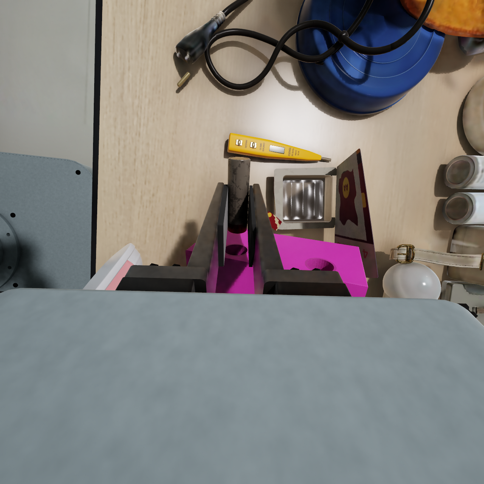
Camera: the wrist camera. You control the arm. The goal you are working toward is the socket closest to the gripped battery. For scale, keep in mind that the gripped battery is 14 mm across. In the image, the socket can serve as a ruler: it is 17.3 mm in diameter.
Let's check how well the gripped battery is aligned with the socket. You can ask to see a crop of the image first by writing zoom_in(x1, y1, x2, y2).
zoom_in(170, 120, 310, 260)
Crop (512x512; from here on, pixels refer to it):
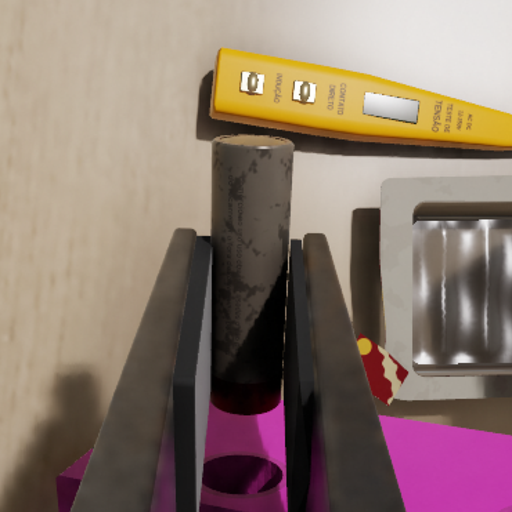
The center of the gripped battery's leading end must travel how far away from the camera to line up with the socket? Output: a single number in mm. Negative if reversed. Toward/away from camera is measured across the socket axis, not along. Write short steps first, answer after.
Leading end at [244, 406], socket at [240, 473]
Gap along the axis ≈ 14.0 mm
Pushed straight in, it lands at [243, 469]
Its miss has a component of 4.4 px away from the camera
Scale that way ≈ 2.27 px/mm
Offset = 4.4 / 2.27 = 1.9 mm
Answer: -1.9
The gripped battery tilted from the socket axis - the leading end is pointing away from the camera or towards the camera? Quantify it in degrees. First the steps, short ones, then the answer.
Leading end at [244, 406]
50 mm back along its center line: [252, 141]
If it were straight, that would be at [249, 140]
The difference has a component of 0.9 px towards the camera
At about 0.68 px/mm, that's 0.9 / 0.68 = 1.3 mm
Its back end leans asin(1.3 / 50) = 1° that way, so its leading end points away from the camera
Answer: 1° away
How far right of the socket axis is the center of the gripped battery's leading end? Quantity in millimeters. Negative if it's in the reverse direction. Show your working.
Leading end at [244, 406], socket at [240, 473]
Gap along the axis ≈ 14.0 mm
Pushed straight in, it lands at [243, 469]
Its miss has a component of 3.3 px right
Scale that way ≈ 4.92 px/mm
Offset = 3.3 / 4.92 = 0.7 mm
Answer: 0.7
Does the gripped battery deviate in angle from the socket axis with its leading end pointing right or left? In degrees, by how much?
1° left
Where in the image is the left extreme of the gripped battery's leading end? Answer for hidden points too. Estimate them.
[210, 405]
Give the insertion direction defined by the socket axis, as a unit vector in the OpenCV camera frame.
[-0.03, 0.90, 0.44]
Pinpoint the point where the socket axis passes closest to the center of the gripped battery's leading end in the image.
[241, 410]
